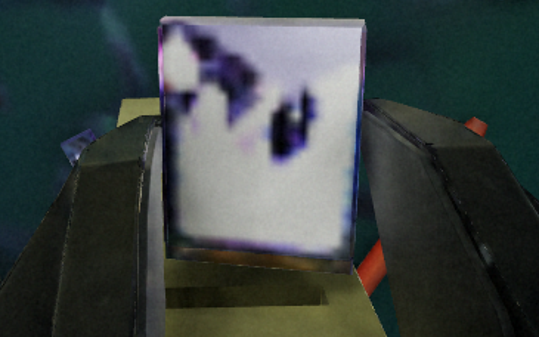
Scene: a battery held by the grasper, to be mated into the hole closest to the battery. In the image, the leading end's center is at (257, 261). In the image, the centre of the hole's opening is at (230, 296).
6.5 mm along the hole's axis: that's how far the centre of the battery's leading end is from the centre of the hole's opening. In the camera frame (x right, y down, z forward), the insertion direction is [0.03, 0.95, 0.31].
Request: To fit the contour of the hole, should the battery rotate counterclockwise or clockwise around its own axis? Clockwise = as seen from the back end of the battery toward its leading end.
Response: counterclockwise
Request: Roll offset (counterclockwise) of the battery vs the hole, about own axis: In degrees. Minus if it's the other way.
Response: -12
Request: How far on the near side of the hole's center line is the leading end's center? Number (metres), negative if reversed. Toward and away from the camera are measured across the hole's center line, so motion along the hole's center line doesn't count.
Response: +0.001
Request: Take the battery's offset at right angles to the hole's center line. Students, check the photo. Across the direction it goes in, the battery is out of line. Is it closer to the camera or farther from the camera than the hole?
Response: Closer
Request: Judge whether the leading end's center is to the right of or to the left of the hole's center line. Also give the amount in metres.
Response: right, 0.004 m
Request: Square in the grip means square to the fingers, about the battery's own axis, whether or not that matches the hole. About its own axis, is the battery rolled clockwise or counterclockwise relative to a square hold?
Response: clockwise
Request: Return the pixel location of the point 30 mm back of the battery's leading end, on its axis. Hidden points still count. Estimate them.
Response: (260, 64)
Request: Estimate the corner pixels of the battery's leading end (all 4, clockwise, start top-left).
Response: (170, 246), (352, 261), (352, 276), (164, 260)
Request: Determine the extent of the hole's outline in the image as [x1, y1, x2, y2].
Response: [134, 284, 329, 309]
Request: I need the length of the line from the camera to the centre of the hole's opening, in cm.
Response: 11.9 cm
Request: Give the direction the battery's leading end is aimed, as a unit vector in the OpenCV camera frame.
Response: [0.02, 0.95, 0.30]
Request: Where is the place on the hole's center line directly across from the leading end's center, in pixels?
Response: (230, 258)
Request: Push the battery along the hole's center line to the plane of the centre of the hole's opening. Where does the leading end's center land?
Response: (257, 299)
